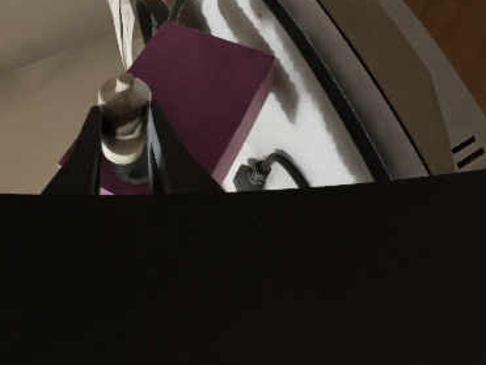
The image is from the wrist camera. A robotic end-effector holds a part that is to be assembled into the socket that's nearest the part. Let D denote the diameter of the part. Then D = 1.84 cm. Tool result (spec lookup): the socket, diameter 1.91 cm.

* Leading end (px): [122, 149]
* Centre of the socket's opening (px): [138, 158]
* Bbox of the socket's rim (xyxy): [116, 138, 161, 178]
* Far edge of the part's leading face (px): [116, 135]
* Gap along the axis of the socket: 8.9 mm
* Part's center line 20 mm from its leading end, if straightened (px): [111, 122]
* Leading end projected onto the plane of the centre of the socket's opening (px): [126, 159]

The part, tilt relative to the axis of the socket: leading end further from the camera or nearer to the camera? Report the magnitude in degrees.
4.3° nearer

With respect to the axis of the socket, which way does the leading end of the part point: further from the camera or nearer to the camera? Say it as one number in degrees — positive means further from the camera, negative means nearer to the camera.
-4.3

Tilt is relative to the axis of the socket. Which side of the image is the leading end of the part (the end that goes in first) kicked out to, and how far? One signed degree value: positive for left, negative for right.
15.2°

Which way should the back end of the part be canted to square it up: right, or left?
It should be canted left.
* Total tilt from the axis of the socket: 15.8°
